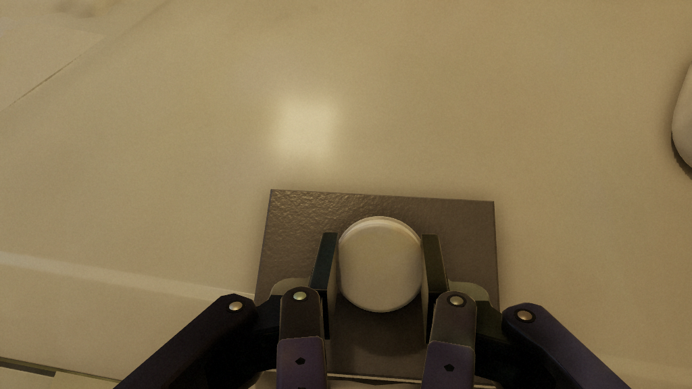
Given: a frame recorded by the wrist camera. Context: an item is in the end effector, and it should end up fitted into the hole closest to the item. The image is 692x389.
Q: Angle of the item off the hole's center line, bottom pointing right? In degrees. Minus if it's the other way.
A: 0.0
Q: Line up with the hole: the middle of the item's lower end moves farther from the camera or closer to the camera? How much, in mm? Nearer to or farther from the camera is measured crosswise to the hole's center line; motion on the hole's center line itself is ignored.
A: 0 mm
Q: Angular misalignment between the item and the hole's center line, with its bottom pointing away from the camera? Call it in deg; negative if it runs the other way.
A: +25.0
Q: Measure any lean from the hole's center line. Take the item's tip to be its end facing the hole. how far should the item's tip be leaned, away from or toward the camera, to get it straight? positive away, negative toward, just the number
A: -25.0°
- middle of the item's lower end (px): (380, 259)
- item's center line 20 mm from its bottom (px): (379, 268)
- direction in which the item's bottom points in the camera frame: [0.09, -0.02, 1.00]
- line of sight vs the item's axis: 8.9°
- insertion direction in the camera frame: [0.03, 0.40, 0.91]
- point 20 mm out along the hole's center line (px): (381, 252)
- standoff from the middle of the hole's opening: 8 mm
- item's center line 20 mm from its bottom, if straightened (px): (382, 245)
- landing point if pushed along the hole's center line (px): (379, 265)
